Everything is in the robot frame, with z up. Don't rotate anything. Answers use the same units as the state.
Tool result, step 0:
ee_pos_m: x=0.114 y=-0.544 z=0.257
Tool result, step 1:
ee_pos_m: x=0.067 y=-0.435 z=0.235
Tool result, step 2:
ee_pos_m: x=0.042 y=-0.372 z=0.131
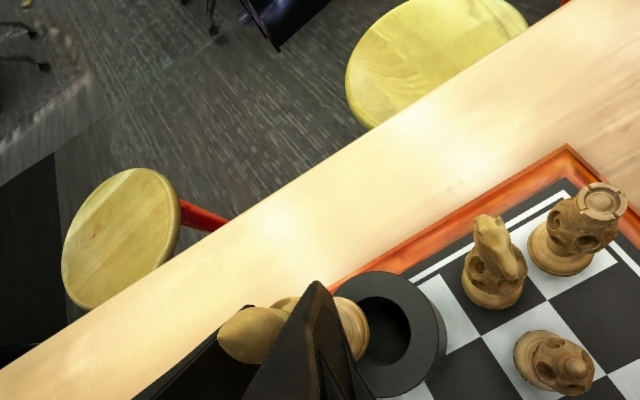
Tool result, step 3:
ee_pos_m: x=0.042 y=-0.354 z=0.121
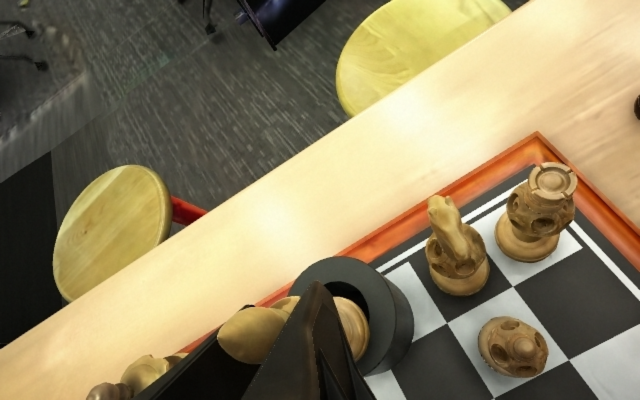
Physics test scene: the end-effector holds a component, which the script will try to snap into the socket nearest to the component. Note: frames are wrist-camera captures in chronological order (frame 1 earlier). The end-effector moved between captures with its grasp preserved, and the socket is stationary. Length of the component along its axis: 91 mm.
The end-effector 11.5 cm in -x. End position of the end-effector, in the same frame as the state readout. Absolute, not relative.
x=-0.073 y=-0.354 z=0.121

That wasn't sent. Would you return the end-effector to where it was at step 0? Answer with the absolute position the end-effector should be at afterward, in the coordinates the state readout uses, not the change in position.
x=0.114 y=-0.544 z=0.257
